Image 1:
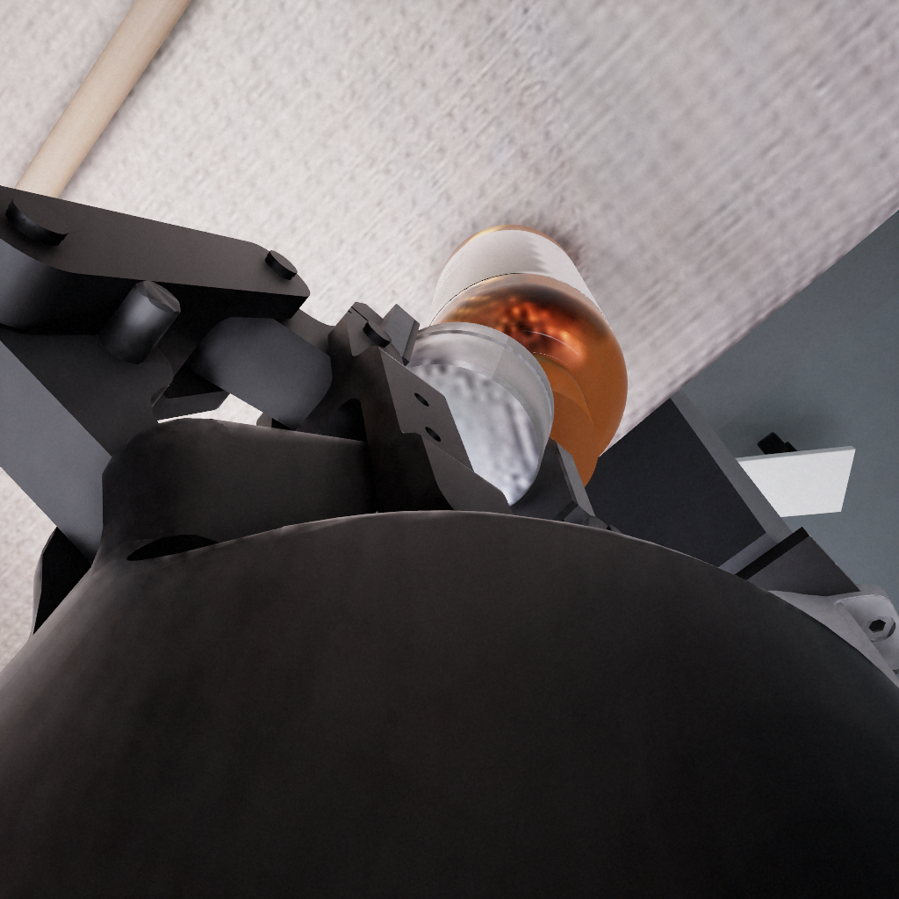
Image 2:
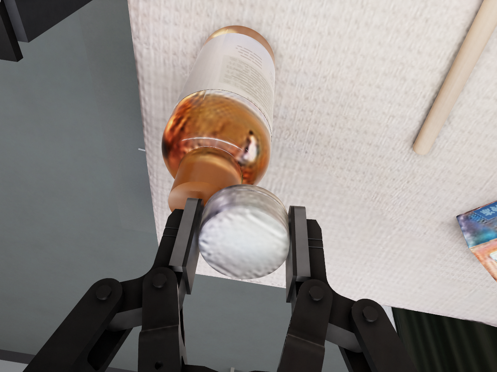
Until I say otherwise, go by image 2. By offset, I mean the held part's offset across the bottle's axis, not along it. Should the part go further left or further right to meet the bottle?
left
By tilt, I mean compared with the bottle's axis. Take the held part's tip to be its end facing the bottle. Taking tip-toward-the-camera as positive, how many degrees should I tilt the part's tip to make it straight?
14 degrees
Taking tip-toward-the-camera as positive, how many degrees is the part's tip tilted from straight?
-14 degrees
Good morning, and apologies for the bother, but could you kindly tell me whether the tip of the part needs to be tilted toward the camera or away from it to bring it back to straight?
Toward
